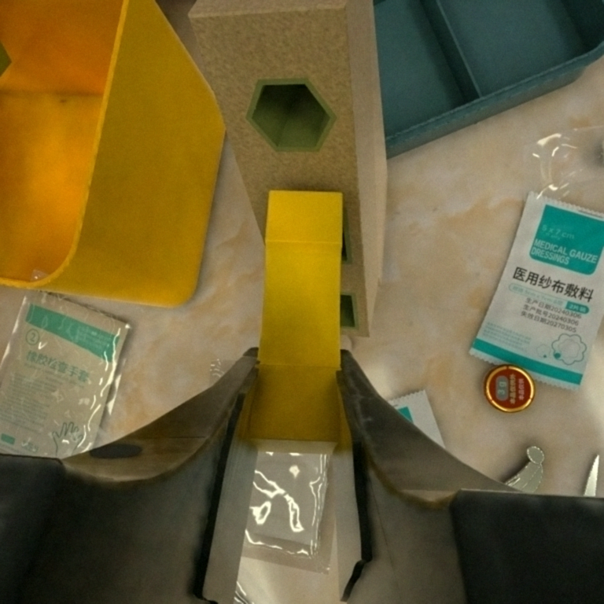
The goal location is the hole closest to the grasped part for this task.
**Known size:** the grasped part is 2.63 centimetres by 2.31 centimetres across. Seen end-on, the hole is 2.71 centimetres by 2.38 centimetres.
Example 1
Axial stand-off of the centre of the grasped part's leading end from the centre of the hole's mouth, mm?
5.9 mm
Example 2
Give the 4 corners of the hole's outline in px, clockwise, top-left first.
x=276, y=209, x=341, y=212, x=347, y=261, x=289, y=257
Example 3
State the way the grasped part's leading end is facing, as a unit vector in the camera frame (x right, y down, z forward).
[0.04, -0.91, 0.42]
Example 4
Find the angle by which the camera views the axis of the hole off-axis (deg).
50 degrees
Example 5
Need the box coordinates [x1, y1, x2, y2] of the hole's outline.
[276, 209, 347, 261]
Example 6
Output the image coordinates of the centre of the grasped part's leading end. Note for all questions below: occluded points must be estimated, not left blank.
x=305, y=214
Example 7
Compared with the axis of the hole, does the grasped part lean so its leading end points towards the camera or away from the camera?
towards
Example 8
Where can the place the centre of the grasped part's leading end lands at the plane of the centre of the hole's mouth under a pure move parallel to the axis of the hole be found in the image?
x=309, y=202
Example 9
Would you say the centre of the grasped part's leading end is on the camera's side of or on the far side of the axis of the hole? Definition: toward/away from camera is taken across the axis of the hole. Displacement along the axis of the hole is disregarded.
camera's side
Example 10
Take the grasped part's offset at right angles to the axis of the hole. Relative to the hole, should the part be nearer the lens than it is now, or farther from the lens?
Farther
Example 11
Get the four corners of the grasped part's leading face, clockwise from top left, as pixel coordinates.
x=269, y=188, x=342, y=191, x=336, y=236, x=273, y=234
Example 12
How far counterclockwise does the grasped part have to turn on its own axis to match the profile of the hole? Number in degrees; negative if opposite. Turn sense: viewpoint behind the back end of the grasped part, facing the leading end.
10
